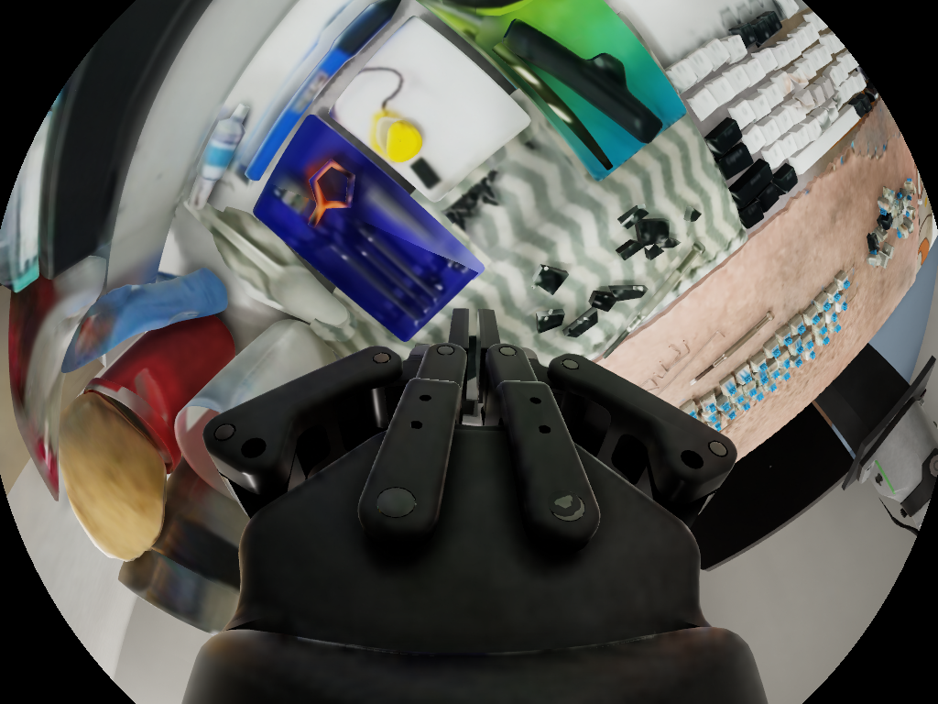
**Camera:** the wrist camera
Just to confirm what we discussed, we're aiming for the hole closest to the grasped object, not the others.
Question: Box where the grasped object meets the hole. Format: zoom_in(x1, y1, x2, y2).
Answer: zoom_in(390, 320, 530, 460)
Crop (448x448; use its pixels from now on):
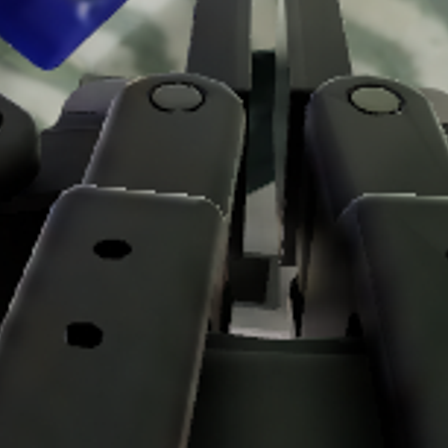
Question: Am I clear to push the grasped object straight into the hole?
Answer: No. Turn the grasped object 26° clockwise, as seen from its rear end. Then push it straight in.
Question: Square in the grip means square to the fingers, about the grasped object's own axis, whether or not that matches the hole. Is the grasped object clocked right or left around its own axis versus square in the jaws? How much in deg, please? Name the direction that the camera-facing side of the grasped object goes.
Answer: 24° right
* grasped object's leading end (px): (245, 183)
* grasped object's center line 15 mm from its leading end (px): (255, 97)
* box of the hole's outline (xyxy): [189, 251, 272, 304]
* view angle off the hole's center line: 46°
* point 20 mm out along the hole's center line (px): (243, 177)
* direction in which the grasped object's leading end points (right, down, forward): [-0.09, 0.82, 0.56]
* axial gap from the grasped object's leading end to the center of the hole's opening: 19.0 mm
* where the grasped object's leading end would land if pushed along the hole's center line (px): (234, 277)
